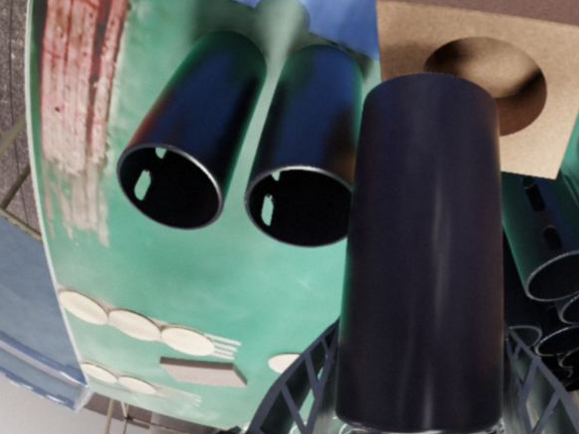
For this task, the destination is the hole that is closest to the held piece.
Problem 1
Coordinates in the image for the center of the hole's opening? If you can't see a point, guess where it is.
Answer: (482, 91)

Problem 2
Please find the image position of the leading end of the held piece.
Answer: (430, 111)

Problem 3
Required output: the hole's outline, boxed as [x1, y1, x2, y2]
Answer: [419, 36, 547, 137]

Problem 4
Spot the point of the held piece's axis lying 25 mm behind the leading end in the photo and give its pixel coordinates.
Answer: (427, 170)

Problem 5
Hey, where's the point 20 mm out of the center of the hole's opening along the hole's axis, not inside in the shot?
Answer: (476, 124)

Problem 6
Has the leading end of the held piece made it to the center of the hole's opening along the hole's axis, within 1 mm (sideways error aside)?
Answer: No

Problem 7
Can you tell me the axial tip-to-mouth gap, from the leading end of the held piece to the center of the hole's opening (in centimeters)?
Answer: 1.64 cm

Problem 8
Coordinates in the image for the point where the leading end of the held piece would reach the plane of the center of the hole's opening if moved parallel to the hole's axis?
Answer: (438, 84)

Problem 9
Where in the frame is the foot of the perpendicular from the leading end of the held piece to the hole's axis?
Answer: (477, 118)

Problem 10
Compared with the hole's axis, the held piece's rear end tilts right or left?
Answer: Right

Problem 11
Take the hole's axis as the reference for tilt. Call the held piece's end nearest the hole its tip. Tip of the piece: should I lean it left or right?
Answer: Right.

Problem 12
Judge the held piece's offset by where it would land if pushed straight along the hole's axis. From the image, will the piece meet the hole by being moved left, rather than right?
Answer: No

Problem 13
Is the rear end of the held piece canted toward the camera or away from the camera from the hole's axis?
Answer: Away
